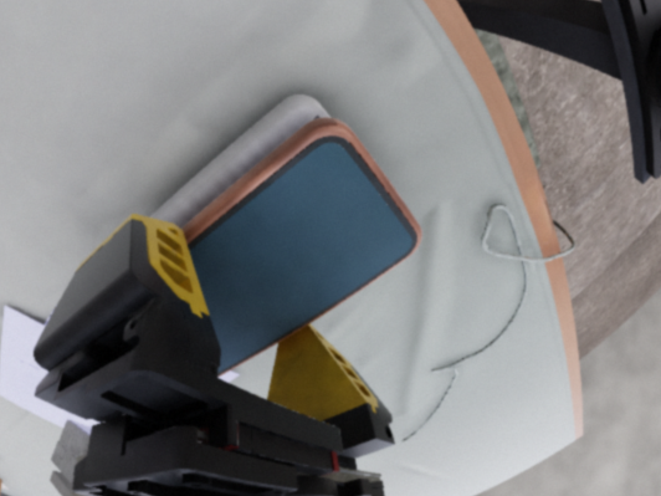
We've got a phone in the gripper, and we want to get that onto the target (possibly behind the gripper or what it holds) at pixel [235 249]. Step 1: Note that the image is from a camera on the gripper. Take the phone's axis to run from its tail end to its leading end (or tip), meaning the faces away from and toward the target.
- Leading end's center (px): (236, 284)
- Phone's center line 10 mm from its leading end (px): (238, 299)
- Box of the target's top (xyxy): [100, 105, 390, 341]
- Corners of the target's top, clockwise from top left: (100, 284), (311, 105), (390, 205), (187, 341)
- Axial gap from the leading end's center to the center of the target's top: 14.8 mm
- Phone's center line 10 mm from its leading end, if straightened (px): (236, 299)
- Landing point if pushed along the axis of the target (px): (236, 263)
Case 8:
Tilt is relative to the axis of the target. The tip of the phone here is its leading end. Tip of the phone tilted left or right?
Left
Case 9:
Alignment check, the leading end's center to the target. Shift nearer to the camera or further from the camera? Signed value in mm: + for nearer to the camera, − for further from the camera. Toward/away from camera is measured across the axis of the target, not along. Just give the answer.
8.6
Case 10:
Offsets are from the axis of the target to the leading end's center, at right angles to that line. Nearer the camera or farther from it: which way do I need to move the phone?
Nearer the camera.
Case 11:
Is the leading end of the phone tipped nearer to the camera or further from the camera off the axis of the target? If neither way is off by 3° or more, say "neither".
neither
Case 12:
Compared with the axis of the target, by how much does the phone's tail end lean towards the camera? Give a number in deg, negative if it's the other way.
-1
